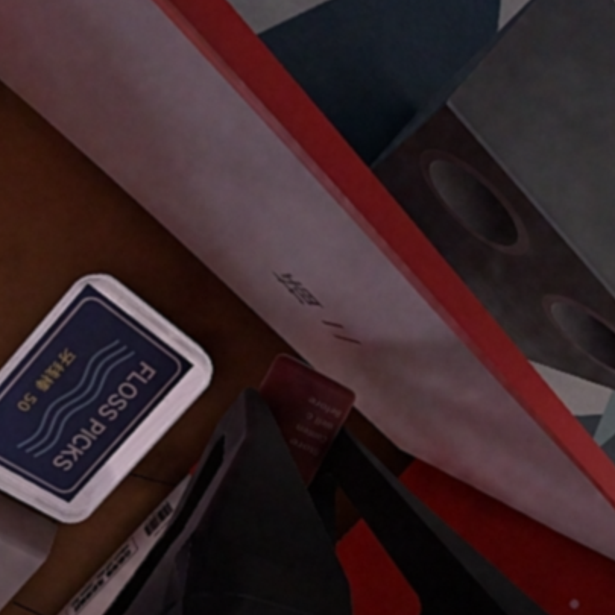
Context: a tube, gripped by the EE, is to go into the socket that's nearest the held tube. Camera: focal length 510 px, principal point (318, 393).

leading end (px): (319, 372)
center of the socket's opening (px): (472, 205)
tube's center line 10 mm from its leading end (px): (300, 407)
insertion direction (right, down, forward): [0.67, -0.73, -0.11]
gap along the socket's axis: 54 mm
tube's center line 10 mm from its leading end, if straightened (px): (292, 401)
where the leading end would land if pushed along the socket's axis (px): (472, 205)

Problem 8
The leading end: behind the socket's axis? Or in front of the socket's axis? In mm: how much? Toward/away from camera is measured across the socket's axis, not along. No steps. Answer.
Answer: 0 mm

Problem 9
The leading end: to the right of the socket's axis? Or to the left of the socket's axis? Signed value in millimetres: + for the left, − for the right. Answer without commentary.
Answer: 0

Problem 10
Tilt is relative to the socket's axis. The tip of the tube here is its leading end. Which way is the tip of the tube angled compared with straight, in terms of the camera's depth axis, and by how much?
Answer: Away from the camera, 4°

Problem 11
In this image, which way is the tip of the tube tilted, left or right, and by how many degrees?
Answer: Left, 14 degrees

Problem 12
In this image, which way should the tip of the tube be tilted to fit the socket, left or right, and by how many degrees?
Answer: Right, 14 degrees
